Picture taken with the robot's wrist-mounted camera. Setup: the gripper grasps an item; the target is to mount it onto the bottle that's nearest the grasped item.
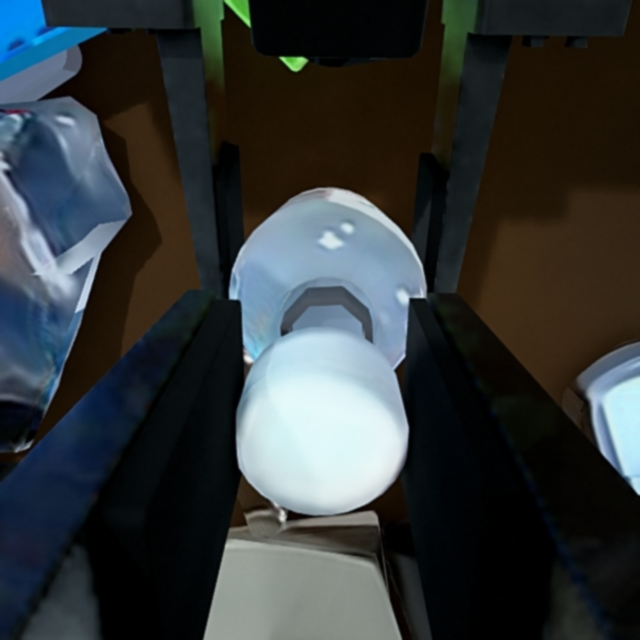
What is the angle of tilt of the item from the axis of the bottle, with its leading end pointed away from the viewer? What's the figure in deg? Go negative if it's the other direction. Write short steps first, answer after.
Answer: Leading end at [321, 399]
10 mm back along its center line: [320, 436]
If it were straight, that would be at [321, 431]
The difference has a component of 5.8 px away from the viewer
At about 7.32 px/mm, that's 5.8 / 7.32 = 0.8 mm
Its tail end leans asin(0.8 / 10) = 5° that way, so its leading end points toward the viewer
Answer: -5

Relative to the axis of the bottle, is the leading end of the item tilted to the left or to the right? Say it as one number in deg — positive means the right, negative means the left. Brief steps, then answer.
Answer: Leading end at [321, 399]
10 mm back along its center line: [320, 436]
If it were straight, that would be at [321, 431]
The difference has a component of 0.7 px to the left
At about 8.03 px/mm, that's 0.7 / 8.03 = 0.1 mm
Its tail end leans asin(0.1 / 10) = 1° that way, so its leading end points to the right
Answer: 1

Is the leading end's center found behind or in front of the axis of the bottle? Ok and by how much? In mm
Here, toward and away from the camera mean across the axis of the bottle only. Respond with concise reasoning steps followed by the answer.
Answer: Leading end at [321, 399], bottle at [327, 343]
Gap along the axis ≈ 20.5 mm
Pushed straight on, it lands at [322, 352]
Its miss has a component of 9.8 px away from the viewer
Scale that way ≈ 5.43 px/mm
Offset = 9.8 / 5.43 = 1.8 mm
Answer: 1.8 mm behind

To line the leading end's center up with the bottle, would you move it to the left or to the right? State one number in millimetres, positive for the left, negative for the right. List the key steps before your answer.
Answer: Leading end at [321, 399], bottle at [327, 343]
Gap along the axis ≈ 20.5 mm
Pushed straight on, it lands at [322, 352]
Its miss has a component of 4.3 px to the left
Scale that way ≈ 5.71 px/mm
Offset = 4.3 / 5.71 = 0.8 mm
Answer: -0.8
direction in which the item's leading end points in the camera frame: [0.02, -0.34, 0.94]
